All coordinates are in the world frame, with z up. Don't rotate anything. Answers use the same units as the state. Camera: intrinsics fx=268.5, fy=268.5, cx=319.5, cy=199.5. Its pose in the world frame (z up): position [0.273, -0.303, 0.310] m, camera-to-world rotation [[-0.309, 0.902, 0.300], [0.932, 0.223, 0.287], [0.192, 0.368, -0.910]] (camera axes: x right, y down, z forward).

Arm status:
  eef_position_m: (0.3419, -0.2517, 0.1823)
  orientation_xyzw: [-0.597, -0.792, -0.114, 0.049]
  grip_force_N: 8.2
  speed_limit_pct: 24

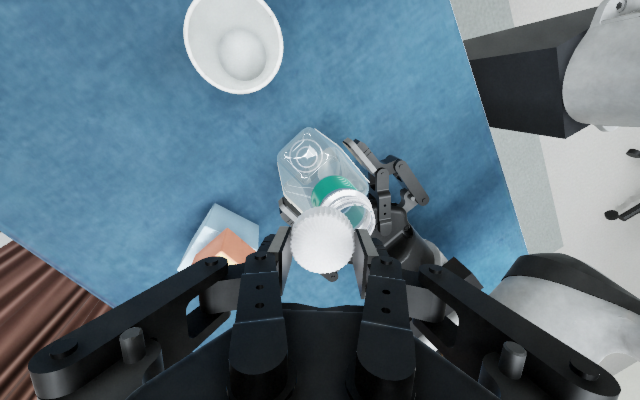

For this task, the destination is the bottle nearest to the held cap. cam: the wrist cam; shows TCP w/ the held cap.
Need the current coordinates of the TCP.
(0.3419, -0.2517, 0.1823)
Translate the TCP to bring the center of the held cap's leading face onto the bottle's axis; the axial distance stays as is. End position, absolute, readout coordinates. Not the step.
(0.3344, -0.2329, 0.1823)
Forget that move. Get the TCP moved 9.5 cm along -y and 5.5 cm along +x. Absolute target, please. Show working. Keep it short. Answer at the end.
Now at (0.3419, -0.2517, 0.1823)
Move by (0.0550, -0.0950, 0.0000)
x: 0.3419 + 0.0550 = 0.3969
y: -0.2517 - 0.0950 = -0.3467
z: 0.1823 + 0.0000 = 0.1823
Final answer: (0.3969, -0.3467, 0.1823)
